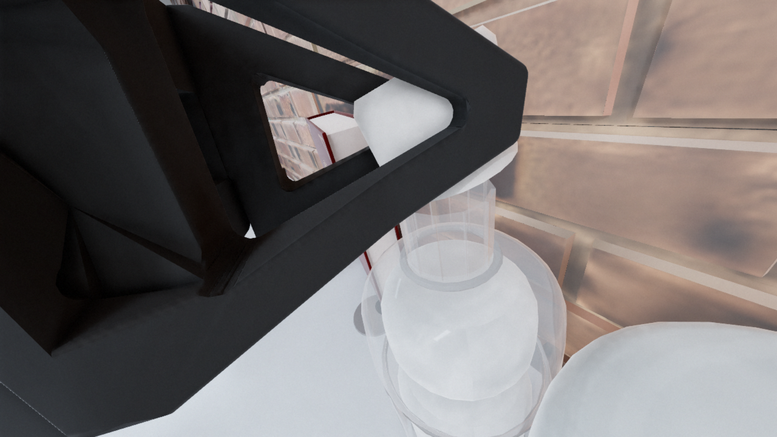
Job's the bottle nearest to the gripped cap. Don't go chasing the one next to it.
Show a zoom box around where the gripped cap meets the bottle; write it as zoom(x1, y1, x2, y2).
zoom(360, 60, 570, 270)
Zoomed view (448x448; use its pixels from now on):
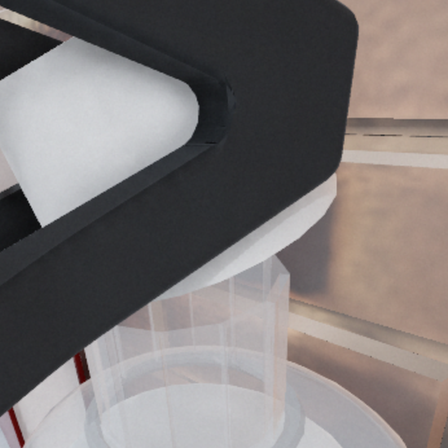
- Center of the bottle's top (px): (174, 278)
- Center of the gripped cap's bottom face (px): (190, 228)
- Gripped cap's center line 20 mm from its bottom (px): (137, 92)
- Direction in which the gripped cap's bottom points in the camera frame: [0.46, 0.77, 0.45]
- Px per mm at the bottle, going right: 6.6
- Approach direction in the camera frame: [0.21, 0.83, 0.52]
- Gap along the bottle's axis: 8.1 mm
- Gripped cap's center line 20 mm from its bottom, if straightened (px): (179, 76)
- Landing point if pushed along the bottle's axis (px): (194, 278)
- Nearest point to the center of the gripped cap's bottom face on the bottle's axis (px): (169, 230)
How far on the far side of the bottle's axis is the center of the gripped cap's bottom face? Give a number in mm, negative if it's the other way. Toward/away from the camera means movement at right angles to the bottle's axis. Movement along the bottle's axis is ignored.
-0.6
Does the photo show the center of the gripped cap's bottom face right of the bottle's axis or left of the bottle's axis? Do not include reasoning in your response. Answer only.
Right
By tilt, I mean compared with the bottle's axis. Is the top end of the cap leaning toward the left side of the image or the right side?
Left side
